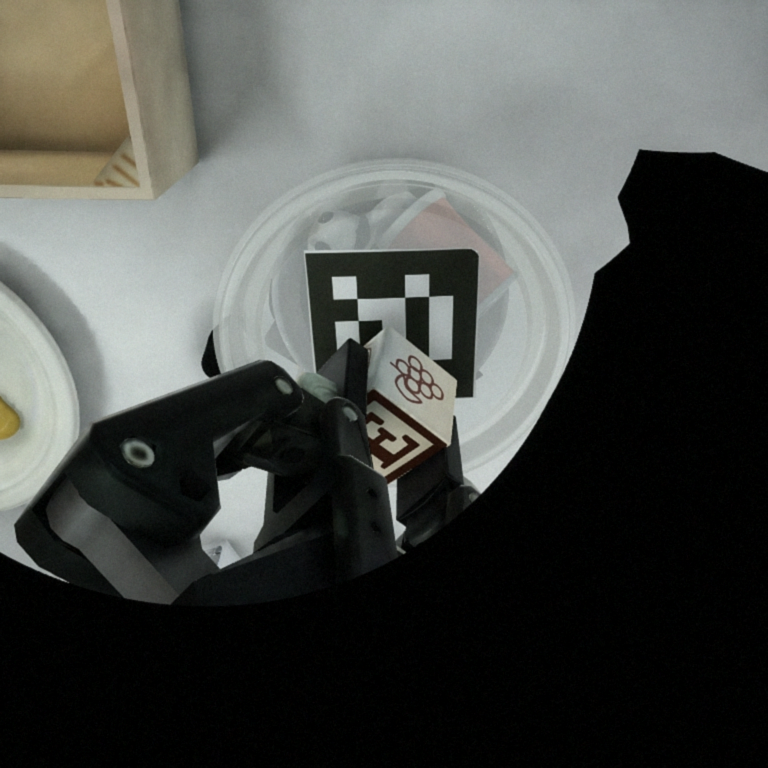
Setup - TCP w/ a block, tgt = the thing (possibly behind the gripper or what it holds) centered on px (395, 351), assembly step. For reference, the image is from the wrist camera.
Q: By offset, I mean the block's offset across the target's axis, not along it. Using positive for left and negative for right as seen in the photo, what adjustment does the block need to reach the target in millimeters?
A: -1.1 mm
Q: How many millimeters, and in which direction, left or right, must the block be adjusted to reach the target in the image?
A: 1.1 mm, right
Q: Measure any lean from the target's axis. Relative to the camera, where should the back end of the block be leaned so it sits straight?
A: Toward the camera
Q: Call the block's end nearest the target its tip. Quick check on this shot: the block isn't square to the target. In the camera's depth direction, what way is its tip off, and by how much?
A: Toward the camera, 10°
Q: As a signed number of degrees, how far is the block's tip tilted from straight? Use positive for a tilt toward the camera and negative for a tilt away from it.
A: +10°
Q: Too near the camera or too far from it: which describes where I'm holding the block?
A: Too far from it.
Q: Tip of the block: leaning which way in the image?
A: Right
